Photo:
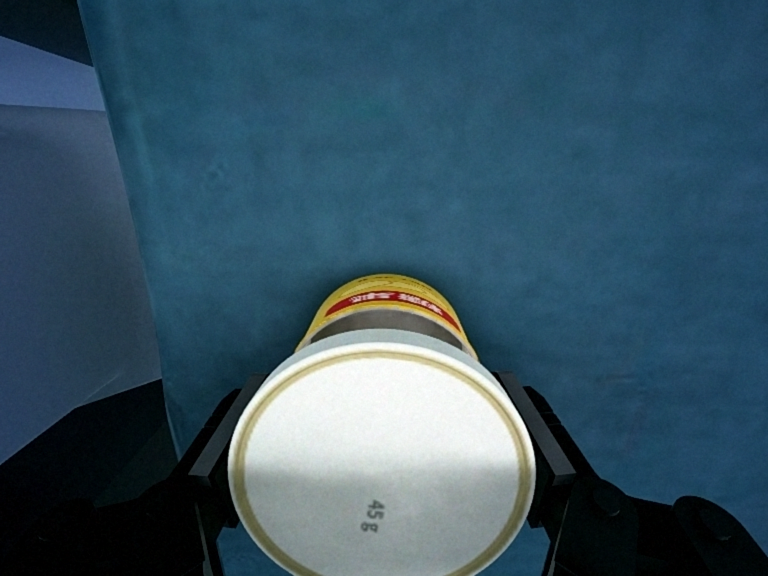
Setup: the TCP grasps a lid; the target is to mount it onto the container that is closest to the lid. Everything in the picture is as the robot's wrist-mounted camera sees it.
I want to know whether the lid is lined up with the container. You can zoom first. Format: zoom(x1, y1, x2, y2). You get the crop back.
zoom(80, 136, 520, 576)
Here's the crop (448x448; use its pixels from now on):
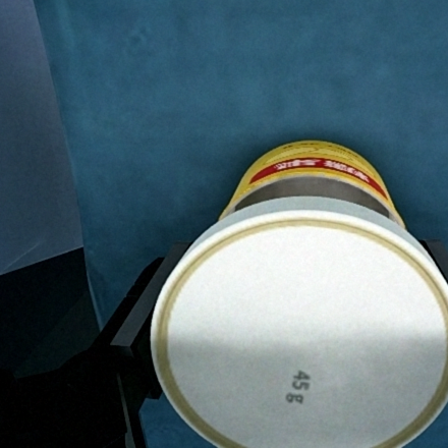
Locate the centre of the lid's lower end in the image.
[306, 329]
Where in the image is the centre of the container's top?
[310, 266]
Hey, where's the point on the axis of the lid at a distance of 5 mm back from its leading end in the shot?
[306, 344]
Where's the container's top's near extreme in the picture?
[313, 171]
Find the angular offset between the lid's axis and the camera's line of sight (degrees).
41.0
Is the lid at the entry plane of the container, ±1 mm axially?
No
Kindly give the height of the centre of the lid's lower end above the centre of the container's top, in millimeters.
30.7
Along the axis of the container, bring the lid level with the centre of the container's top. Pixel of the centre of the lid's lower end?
[309, 258]
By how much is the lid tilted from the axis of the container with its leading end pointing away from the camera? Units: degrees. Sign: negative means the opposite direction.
5.4
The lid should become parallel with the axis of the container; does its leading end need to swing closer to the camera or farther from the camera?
Closer
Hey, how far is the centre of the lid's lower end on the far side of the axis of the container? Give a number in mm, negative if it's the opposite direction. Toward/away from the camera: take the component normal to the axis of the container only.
-3.4
